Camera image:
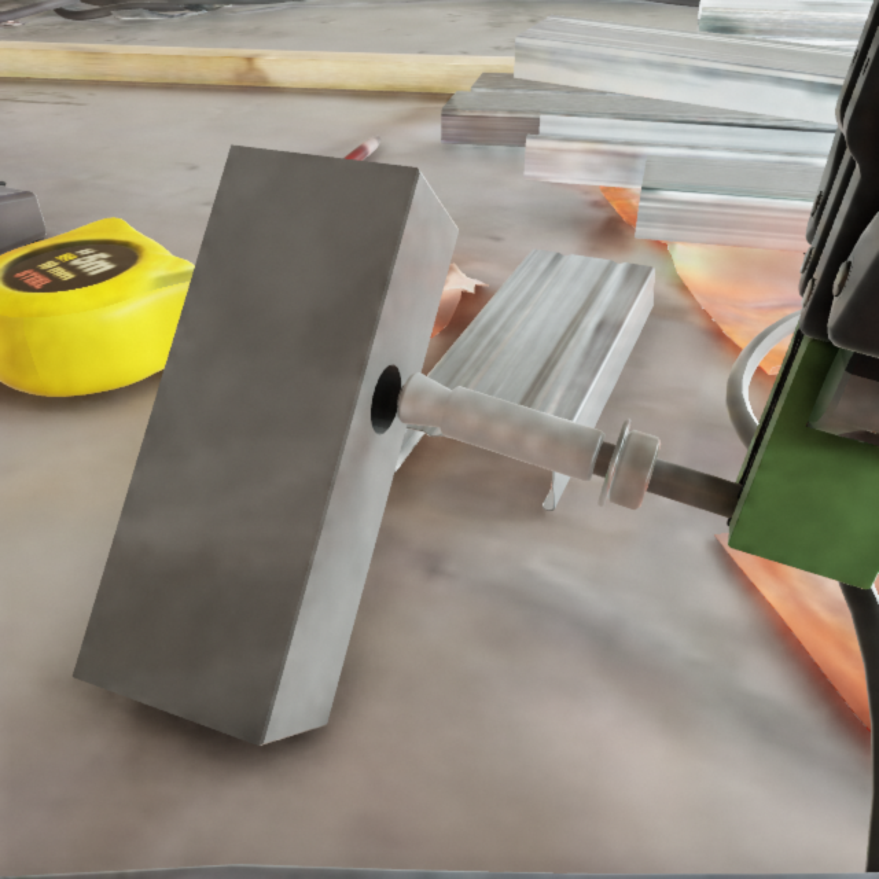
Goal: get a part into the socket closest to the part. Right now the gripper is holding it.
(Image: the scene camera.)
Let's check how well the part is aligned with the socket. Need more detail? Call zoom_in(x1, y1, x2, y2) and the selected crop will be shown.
zoom_in(280, 250, 540, 510)
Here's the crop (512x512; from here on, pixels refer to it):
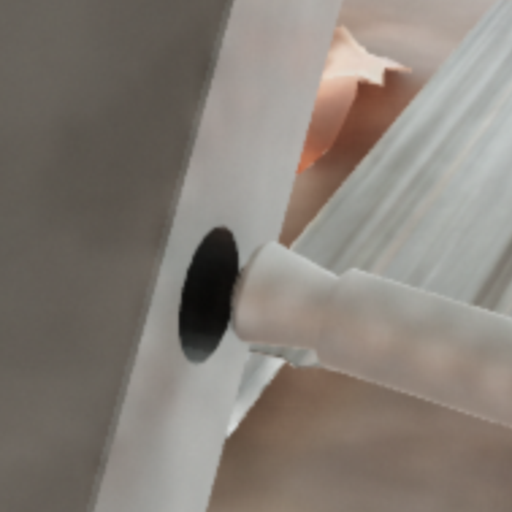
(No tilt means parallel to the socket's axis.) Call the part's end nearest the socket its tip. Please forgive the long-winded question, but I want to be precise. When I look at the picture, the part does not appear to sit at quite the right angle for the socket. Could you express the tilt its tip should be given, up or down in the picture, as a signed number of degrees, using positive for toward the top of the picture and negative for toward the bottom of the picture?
-6°
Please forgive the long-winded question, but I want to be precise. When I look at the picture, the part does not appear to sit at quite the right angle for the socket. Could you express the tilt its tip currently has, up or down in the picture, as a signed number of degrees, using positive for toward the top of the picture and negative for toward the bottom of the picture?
+6°
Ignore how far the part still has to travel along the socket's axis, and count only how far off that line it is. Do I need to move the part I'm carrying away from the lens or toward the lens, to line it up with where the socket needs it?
I need to move it away from the lens.
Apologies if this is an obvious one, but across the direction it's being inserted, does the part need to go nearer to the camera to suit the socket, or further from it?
further
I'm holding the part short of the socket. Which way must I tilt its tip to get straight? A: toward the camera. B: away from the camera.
B
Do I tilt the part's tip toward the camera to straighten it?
No.
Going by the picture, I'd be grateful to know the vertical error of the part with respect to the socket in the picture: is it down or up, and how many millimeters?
Up, 1.5 mm
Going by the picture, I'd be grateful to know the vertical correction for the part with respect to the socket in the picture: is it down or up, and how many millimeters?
Down, 1.5 mm
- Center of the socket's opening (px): (209, 295)
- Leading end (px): (239, 285)
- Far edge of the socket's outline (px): (235, 300)
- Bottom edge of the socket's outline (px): (195, 364)
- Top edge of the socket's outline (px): (224, 225)
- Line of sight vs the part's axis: 75°
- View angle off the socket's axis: 68°
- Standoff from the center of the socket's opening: 3.9 mm
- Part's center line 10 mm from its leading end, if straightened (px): (337, 306)
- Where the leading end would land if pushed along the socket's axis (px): (202, 277)
